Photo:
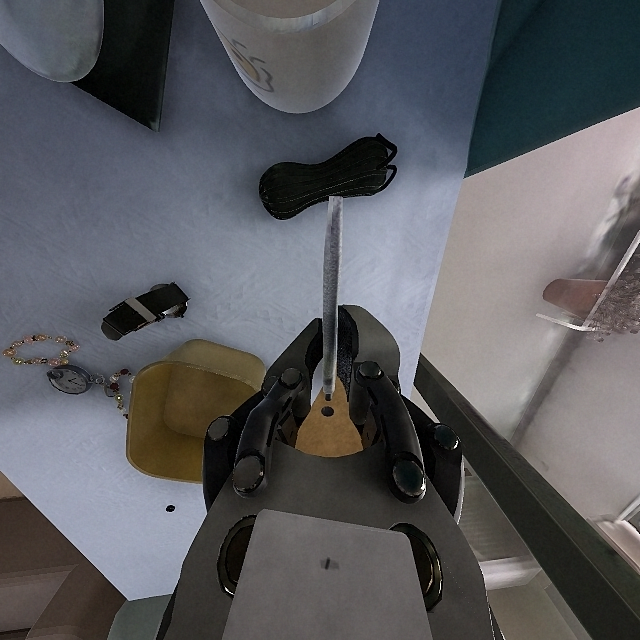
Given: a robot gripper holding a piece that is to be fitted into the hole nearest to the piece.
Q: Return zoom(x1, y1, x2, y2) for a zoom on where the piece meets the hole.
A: zoom(270, 350, 370, 450)
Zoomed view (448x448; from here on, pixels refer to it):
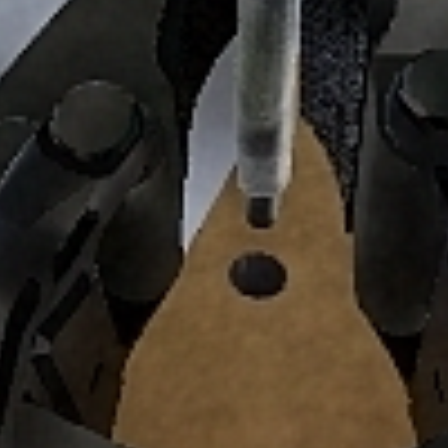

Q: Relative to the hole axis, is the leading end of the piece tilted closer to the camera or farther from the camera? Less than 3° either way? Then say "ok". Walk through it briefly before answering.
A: If it were straight, the piece would be seen about 47° from end-on
It's seen about 38° from end-on
Its back end leans 47 - 38 = 9° closer to the camera, so its leading end points farther from the camera
Final answer: Farther

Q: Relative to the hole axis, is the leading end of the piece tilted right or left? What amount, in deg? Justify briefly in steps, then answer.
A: Leading end at (261, 215)
30 mm back along its center line: (265, 98)
If it were straight, that would be at (271, 79)
The difference has a component of 4.3 px left
At about 5.91 px/mm, that's 4.3 / 5.91 = 0.7 mm
Its back end leans asin(0.7 / 30) = 1° that way, so its leading end points right
Final answer: Right, 1°

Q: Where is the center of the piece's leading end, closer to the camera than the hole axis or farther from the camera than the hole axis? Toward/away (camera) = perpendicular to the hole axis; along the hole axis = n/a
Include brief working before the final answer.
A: Leading end at (261, 215), hole at (258, 275)
Gap along the axis ≈ 10.7 mm
Pushed straight in, it lands at (258, 259)
Its miss has a component of 15.8 px farther from the camera
Scale that way ≈ 4.19 px/mm
Offset = 15.8 / 4.19 = 3.8 mm
Final answer: Farther
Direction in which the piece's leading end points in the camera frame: [0.00, 0.85, 0.52]
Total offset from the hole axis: 3.8 mm
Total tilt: 9°
